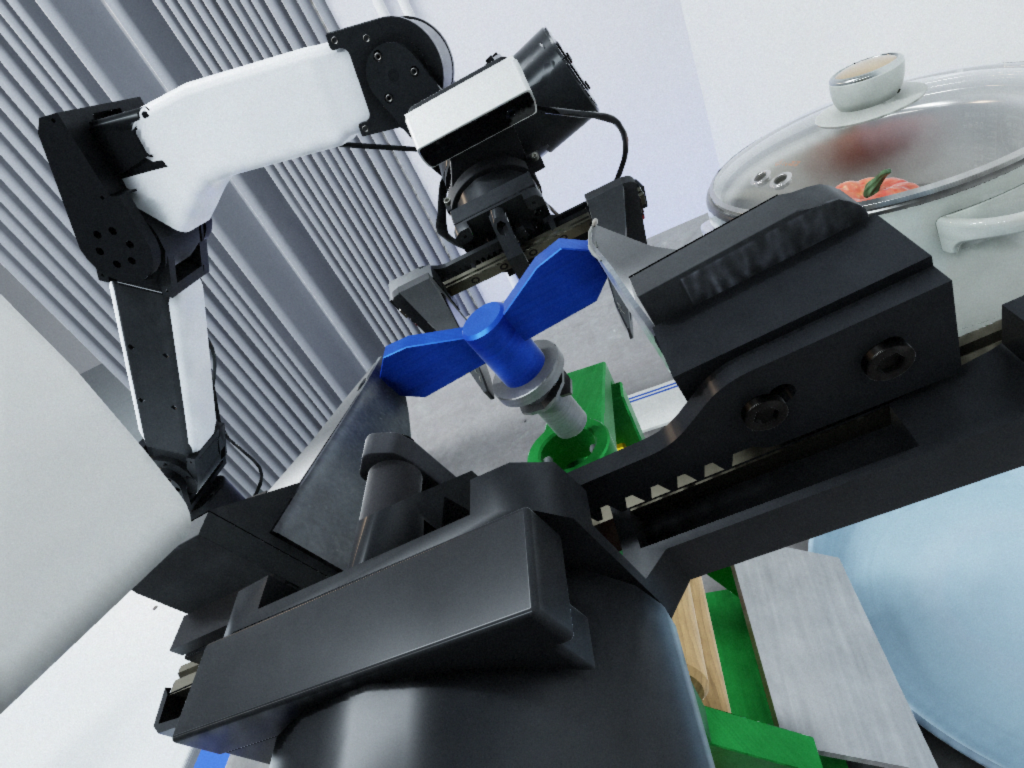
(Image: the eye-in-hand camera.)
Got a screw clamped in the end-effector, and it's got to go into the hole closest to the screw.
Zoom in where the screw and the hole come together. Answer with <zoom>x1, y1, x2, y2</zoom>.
<zoom>450, 280, 670, 500</zoom>
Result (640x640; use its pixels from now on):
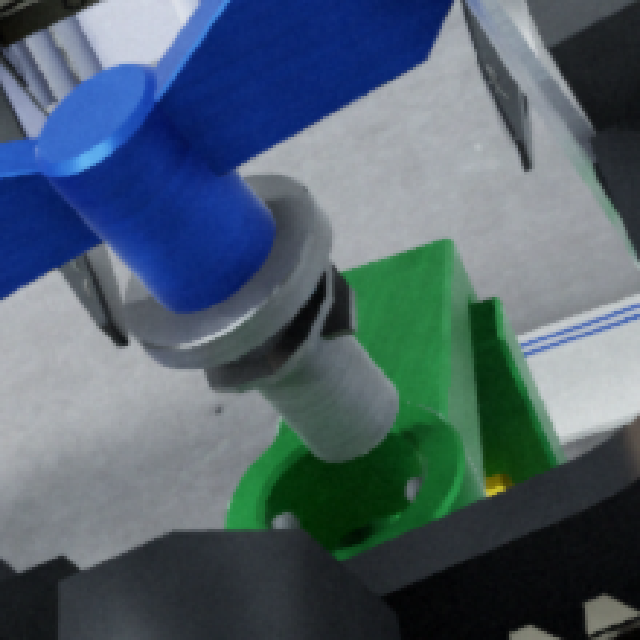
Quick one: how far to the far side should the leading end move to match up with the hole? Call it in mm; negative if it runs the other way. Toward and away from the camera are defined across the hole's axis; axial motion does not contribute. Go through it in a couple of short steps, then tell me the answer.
Leading end at [358, 426], hole at [339, 486]
Gap along the axis ≈ 5.5 mm
Pushed straight in, it lands at [375, 460]
Its miss has a component of 6.9 px to the far side
Scale that way ≈ 5.34 px/mm
Offset = 6.9 / 5.34 = 1.3 mm
So: -1.3
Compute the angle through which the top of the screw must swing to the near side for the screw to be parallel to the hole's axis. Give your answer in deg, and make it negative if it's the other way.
-5
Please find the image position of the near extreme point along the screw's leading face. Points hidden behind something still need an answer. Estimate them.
[376, 457]
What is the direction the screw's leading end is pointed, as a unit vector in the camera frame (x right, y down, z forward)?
[0.56, 0.62, 0.55]
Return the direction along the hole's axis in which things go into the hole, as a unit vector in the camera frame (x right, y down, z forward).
[0.42, 0.76, 0.49]
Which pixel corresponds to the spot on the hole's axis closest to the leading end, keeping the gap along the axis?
[321, 452]
